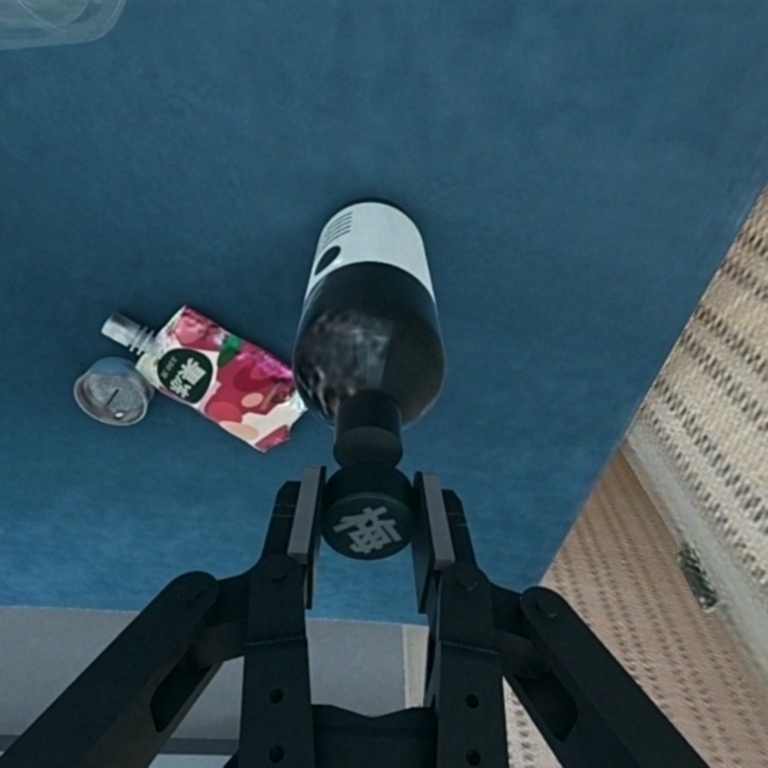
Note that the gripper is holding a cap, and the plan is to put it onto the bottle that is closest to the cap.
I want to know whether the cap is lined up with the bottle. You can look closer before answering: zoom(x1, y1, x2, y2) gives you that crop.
zoom(290, 400, 450, 560)
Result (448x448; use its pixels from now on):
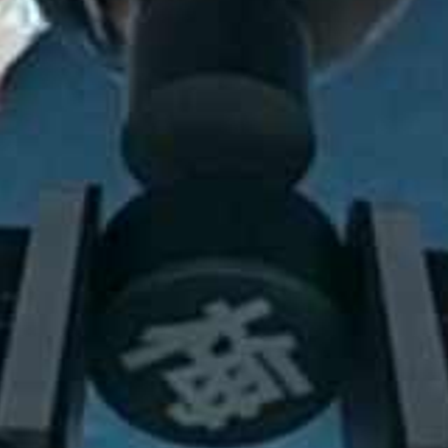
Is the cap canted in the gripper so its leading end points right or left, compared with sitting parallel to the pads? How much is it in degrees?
0°
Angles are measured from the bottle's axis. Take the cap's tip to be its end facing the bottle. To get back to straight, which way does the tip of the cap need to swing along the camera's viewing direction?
Toward the camera
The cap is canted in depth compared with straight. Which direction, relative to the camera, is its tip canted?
Away from the camera
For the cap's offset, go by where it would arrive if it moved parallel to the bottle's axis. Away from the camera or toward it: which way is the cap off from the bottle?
away
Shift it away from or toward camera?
Toward
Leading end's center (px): [220, 266]
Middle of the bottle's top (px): [218, 147]
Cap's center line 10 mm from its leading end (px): [219, 330]
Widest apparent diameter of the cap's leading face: 251 px
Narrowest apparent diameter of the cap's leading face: 184 px
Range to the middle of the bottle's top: 16.7 cm
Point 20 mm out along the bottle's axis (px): [216, 276]
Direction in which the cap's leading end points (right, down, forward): [-0.03, -0.52, 0.86]
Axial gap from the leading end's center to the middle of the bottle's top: 12.4 mm
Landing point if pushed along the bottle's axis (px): [221, 189]
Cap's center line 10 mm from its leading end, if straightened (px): [218, 336]
